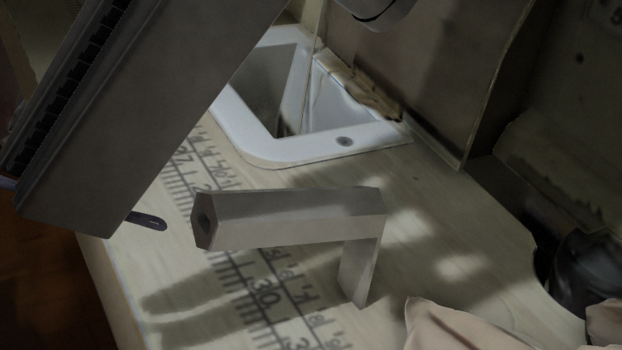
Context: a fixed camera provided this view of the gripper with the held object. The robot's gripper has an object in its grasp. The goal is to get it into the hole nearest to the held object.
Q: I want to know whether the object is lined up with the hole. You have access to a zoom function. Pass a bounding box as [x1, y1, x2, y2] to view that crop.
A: [90, 170, 210, 290]
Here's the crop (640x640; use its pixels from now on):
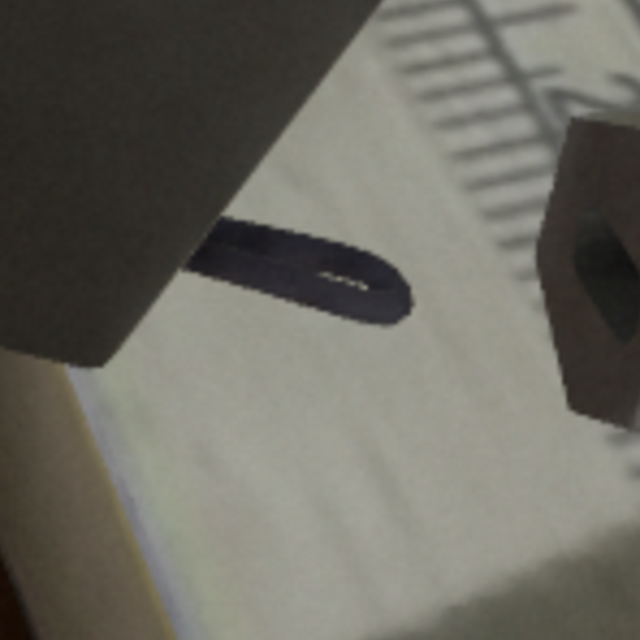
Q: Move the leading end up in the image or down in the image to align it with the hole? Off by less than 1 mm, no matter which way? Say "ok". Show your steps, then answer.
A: Leading end at (408, 296), hole at (607, 273)
Gap along the axis ≈ 8.5 mm
Pushed straight in, it lands at (582, 285)
Its miss has a component of 10.9 px down in the image
Scale that way ≈ 22.07 px/mm
Offset = 10.9 / 22.07 = 0.5 mm
Answer: ok
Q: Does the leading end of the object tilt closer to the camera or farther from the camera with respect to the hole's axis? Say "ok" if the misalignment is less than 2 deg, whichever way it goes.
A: Farther
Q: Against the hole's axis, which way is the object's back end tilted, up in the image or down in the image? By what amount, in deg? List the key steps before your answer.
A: Leading end at (408, 296)
10 mm back along its center line: (220, 246)
If it were straight, that would be at (188, 310)
The difference has a component of 61.5 px up in the image
At about 23.45 px/mm, that's 61.5 / 23.45 = 2.6 mm
Its back end leans asin(2.6 / 10) = 15° that way, so its leading end points down in the image
Answer: Up, 15 deg
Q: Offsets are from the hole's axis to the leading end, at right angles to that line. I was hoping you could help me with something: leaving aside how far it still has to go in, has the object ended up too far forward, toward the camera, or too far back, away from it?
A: back
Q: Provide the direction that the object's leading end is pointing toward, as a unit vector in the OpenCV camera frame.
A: [0.65, 0.26, 0.71]
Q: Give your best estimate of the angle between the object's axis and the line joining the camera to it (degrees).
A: 54 deg
